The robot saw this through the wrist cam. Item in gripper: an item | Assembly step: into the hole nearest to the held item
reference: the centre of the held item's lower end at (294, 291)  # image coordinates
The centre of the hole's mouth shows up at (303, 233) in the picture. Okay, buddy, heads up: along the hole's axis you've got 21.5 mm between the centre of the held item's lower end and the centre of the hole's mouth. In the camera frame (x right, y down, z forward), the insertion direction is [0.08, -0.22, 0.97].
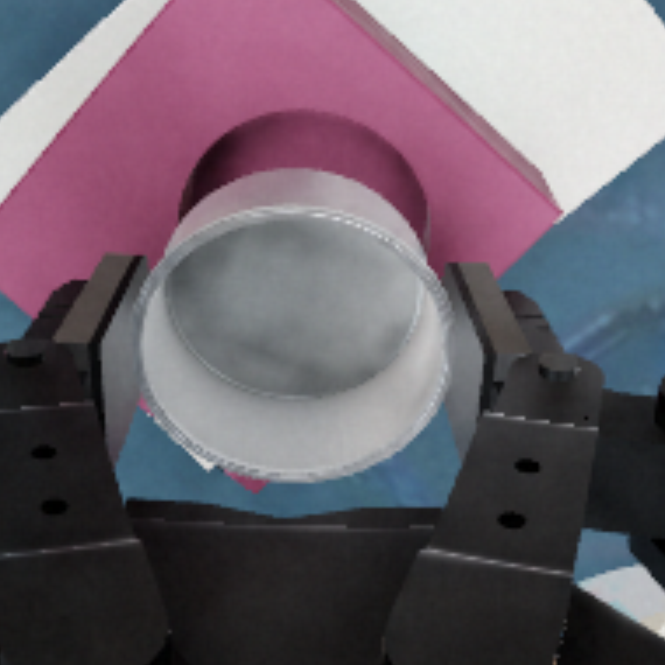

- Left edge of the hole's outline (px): (179, 207)
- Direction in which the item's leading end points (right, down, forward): [0.01, -0.28, 0.96]
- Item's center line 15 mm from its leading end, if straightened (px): (286, 330)
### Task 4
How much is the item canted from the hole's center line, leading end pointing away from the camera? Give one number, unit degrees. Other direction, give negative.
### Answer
-3
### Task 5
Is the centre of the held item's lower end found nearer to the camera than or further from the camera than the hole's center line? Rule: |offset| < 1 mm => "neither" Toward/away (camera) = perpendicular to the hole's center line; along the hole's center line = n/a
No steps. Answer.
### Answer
Further
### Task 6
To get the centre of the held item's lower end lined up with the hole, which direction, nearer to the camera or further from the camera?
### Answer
Nearer
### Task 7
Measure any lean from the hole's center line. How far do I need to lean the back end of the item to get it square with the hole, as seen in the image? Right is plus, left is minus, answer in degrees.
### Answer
-5°
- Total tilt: 5 degrees
